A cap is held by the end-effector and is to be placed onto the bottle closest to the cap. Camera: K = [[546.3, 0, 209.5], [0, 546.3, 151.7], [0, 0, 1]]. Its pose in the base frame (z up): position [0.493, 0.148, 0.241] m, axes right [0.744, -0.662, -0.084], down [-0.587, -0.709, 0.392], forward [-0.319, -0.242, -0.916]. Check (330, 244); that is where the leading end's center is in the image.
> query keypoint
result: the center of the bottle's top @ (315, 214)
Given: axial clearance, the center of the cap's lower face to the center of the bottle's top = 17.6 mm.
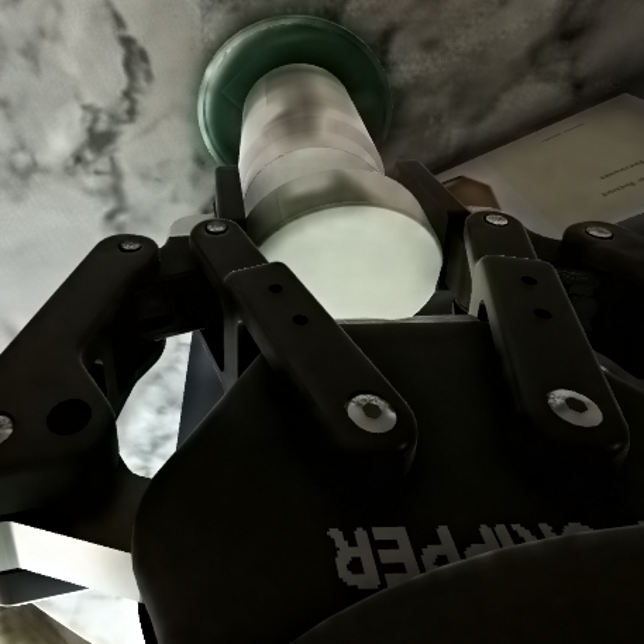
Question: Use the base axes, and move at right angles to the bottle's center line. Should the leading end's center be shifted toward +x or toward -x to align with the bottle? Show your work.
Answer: Move to the right ≈ -2.3 mm, along [0.89, -0.46, 0.00]
Move away from the viewer ≈ 0.4 mm, along [-0.46, -0.89, 0.00]
x: -2.3 × 0.89 + 0.4 × -0.46 = -2.2 mm
=> -x
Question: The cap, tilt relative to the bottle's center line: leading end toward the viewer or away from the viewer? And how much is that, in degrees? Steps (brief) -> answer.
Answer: Leading end at (330, 244)
10 mm back along its center line: (338, 272)
If it were straight, that would be at (335, 266)
The difference has a component of 6.6 px away from the viewer
At about 3.36 px/mm, that's 6.6 / 3.36 = 2.0 mm
Its back end leans asin(2.0 / 10) = 12° that way, so its leading end points toward the viewer
=> toward, 12°
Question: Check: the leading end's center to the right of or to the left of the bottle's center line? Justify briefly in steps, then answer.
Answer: Leading end at (330, 244), bottle at (315, 214)
Gap along the axis ≈ 17.6 mm
Pushed straight on, it lands at (323, 212)
Its miss has a component of 8.0 px to the right
Scale that way ≈ 3.44 px/mm
Offset = 8.0 / 3.44 = 2.3 mm
=> right
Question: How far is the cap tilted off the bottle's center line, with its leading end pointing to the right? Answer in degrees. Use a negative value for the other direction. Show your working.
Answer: Leading end at (330, 244)
10 mm back along its center line: (338, 272)
If it were straight, that would be at (335, 266)
The difference has a component of 2.3 px to the right
At about 4.08 px/mm, that's 2.3 / 4.08 = 0.6 mm
Its back end leans asin(0.6 / 10) = 3° that way, so its leading end points to the left
=> -3
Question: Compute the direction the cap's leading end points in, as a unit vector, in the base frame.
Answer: [0.04, 0.20, -0.98]
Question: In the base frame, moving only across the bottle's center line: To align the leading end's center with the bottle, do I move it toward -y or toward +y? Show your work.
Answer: Move to the right ≈ -2.3 mm, along [0.89, -0.46, 0.00]
Move away from the viewer ≈ 0.4 mm, along [-0.46, -0.89, 0.00]
y: -2.3 × -0.46 + 0.4 × -0.89 = 0.7 mm
=> +y
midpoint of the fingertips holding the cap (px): (313, 189)
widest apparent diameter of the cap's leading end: 190 px
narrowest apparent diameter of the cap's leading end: 136 px
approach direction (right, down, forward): [0.08, -0.39, 0.92]
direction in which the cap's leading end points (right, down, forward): [-0.02, -0.55, 0.84]
